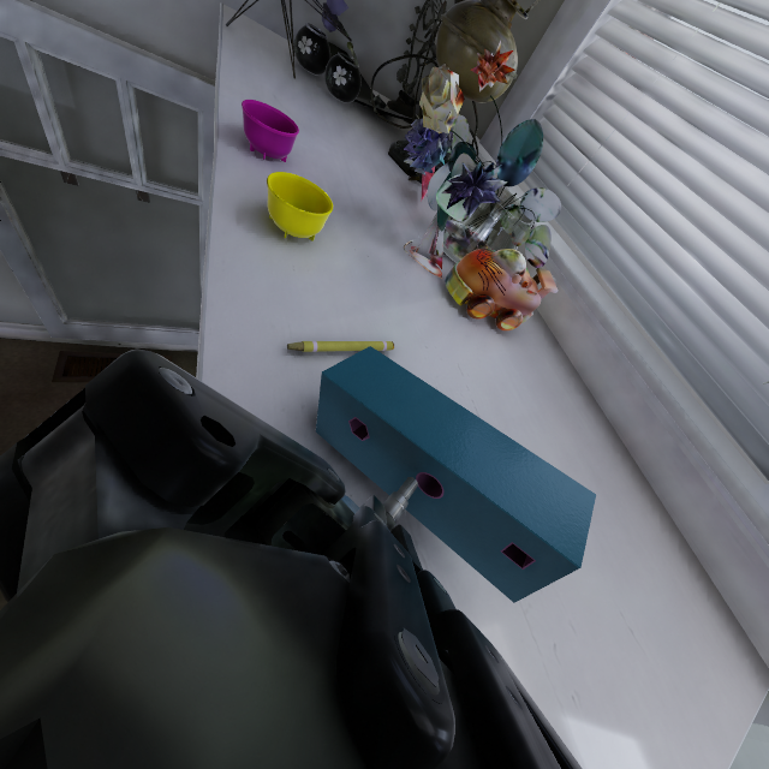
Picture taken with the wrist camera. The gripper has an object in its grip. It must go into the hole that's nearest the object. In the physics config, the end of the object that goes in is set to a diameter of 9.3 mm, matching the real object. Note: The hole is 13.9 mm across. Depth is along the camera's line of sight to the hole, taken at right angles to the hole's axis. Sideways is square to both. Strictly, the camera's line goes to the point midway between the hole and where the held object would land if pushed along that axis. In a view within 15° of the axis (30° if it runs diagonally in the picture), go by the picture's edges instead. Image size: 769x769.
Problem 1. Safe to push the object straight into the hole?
No. Tilt the object's back end 3° left and 4° towards the camera, pivoting on its leading end. Shift the object 7.0 mm right and 2.1 mm away from the camera. Then push it straight in.
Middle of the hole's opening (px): [429, 485]
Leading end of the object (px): [413, 481]
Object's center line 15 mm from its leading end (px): [395, 505]
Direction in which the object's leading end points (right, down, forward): [0.59, -0.51, 0.63]
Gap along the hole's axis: 5.9 mm
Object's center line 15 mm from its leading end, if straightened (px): [394, 503]
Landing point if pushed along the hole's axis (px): [419, 473]
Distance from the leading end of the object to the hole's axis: 7.3 mm
